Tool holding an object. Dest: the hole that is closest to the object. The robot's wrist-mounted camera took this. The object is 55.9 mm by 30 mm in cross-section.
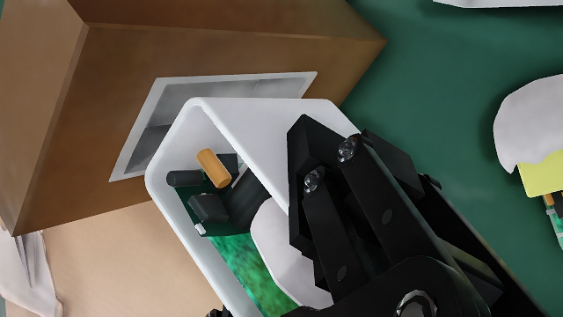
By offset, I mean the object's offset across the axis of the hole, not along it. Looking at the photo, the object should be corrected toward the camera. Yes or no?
No

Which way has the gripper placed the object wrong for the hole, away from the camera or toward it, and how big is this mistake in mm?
Toward the camera, 2.5 mm.

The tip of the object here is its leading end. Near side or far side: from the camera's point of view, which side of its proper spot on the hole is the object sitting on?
Near side

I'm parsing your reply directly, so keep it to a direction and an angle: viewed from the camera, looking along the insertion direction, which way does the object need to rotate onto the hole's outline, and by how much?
counterclockwise 4°

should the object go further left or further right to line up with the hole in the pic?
further left

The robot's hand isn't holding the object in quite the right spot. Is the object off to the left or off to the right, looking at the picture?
It's off to the right.
